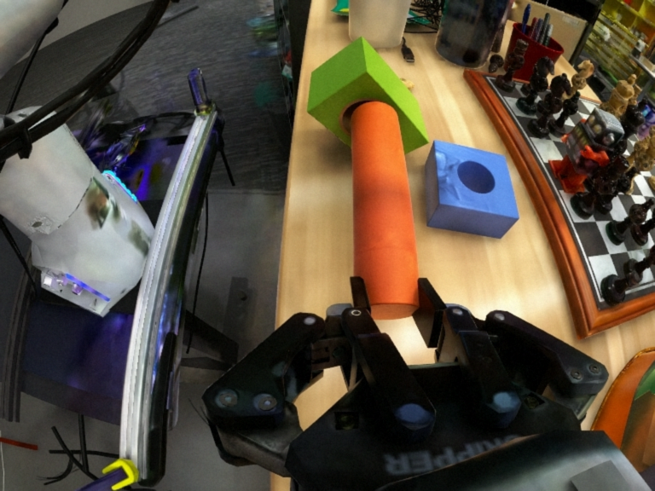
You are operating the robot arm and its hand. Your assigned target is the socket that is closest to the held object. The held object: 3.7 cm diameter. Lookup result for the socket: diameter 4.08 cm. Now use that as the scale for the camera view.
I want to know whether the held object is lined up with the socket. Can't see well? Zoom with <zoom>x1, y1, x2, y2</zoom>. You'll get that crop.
<zoom>240, 50, 450, 260</zoom>
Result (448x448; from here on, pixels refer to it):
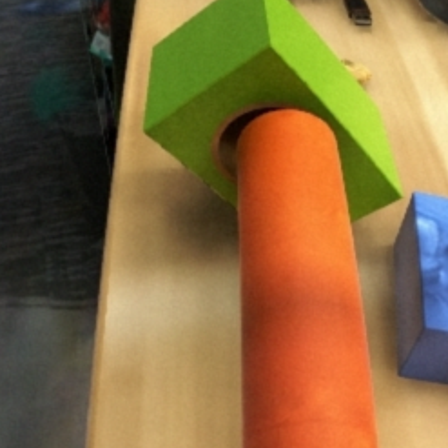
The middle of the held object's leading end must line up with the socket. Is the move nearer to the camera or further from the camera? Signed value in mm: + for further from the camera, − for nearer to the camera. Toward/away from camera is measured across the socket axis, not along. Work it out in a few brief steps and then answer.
Leading end at [286, 147], socket at [271, 150]
Gap along the axis ≈ 5.8 mm
Pushed straight in, it lands at [285, 138]
Its miss has a component of 10.5 px nearer to the camera
Scale that way ≈ 2.02 px/mm
Offset = 10.5 / 2.02 = 5.2 mm
Answer: 5.2
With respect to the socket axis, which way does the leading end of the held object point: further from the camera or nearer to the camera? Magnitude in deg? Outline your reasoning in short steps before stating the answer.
Leading end at [286, 147]
50 mm back along its center line: [296, 249]
If it were straight, that would be at [298, 247]
The difference has a component of 2.3 px further from the camera
At about 2.08 px/mm, that's 2.3 / 2.08 = 1.1 mm
Its rear end leans asin(1.1 / 50) = 1° that way, so its leading end points nearer to the camera
Answer: 1 deg nearer
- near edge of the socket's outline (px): [266, 107]
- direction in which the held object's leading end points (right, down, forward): [0.03, -0.90, 0.44]
